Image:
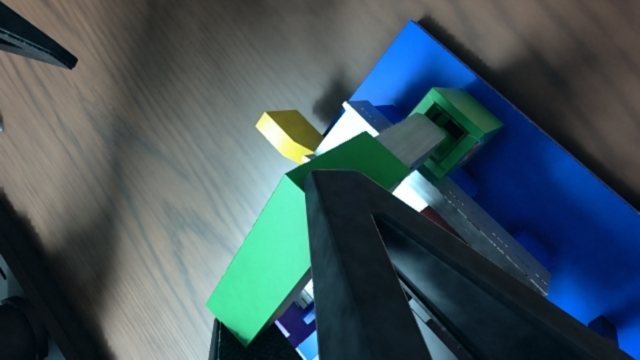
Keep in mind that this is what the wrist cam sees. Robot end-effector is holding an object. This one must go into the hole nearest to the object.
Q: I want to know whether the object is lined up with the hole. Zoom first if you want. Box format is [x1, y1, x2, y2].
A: [360, 70, 490, 200]
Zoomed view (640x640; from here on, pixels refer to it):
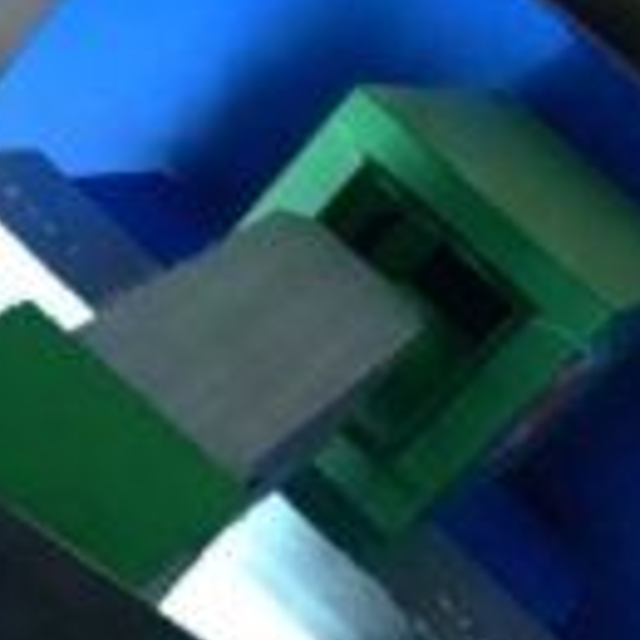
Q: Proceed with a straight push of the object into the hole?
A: Not yet. Tilt the object's back end 8° toward the top of the picture and 7° to the near side, pivoting on its leading end. Shift the object 1.1 mm toward the bottom of the picture and 3.3 mm to the near side. Then slide it straight in.
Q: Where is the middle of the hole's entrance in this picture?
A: (376, 315)
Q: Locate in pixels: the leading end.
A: (325, 314)
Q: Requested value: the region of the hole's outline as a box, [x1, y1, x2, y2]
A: [231, 163, 531, 464]
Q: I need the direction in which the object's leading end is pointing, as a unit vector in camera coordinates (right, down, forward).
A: [0.54, -0.33, 0.77]
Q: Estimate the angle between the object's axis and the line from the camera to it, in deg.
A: 25°
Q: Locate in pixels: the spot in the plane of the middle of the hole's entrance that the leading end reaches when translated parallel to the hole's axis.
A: (332, 312)
